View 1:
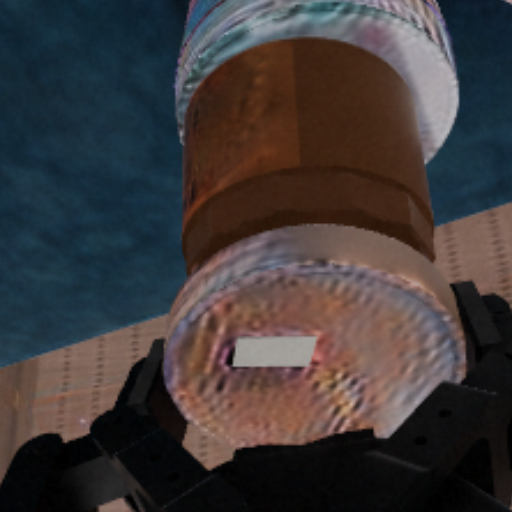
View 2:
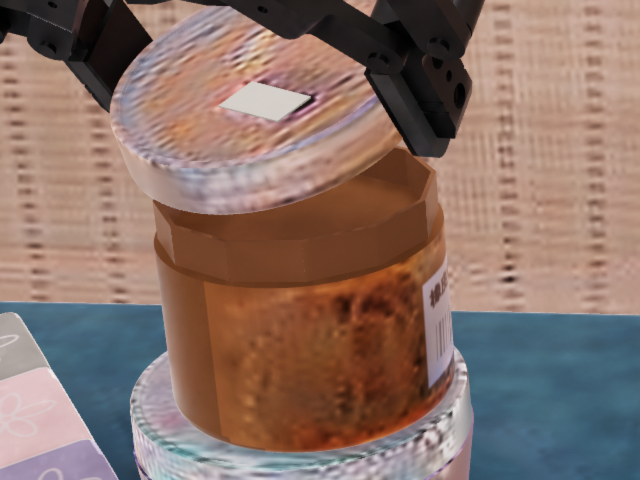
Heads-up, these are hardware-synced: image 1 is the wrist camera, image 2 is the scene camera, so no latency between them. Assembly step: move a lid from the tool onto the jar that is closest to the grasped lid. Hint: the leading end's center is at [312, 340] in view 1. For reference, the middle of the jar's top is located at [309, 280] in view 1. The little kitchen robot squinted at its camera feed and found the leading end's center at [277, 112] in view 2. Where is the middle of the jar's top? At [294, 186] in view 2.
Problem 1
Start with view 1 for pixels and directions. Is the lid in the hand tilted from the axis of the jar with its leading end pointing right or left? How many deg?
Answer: 0 degrees
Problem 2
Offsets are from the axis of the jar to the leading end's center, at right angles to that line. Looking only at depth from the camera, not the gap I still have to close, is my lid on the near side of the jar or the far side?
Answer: It's on the near side.
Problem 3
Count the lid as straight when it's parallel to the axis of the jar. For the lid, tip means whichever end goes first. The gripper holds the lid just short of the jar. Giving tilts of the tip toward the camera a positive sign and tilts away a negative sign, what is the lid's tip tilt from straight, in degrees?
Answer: -18°
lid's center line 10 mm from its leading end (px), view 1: [313, 366]
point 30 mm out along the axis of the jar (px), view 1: [315, 370]
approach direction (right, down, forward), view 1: [-0.04, -0.91, 0.41]
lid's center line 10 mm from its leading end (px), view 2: [266, 81]
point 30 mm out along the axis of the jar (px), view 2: [284, 80]
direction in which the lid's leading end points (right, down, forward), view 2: [0.27, 0.75, 0.60]
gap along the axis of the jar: 23 mm
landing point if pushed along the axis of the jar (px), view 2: [285, 191]
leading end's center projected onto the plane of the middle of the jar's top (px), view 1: [307, 273]
